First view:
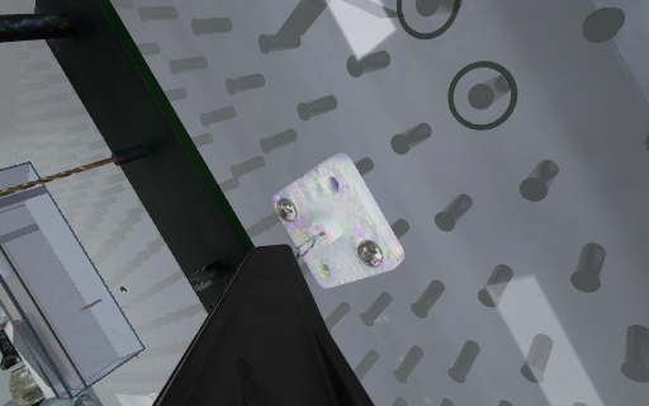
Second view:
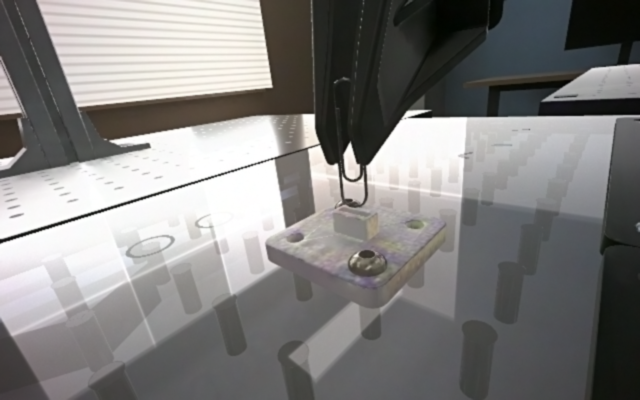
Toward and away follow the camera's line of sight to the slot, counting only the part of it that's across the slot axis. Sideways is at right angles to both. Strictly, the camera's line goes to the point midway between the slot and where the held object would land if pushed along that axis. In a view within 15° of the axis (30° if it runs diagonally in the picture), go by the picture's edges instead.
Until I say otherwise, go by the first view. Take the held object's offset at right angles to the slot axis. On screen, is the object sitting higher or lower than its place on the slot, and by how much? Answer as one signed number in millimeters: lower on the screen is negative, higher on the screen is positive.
-1 mm
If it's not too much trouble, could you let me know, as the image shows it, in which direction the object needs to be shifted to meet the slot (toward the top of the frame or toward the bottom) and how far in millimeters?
Toward the top of the frame, 1 mm
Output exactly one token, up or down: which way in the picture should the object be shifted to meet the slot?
up
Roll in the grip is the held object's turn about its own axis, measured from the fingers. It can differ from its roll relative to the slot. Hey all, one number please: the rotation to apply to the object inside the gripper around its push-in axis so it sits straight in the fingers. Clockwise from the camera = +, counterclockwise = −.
16°
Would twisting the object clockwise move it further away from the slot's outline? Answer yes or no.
No
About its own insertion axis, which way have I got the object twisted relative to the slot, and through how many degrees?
Counterclockwise, through 30 degrees.
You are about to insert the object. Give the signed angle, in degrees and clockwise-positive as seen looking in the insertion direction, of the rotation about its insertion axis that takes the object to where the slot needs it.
+30°
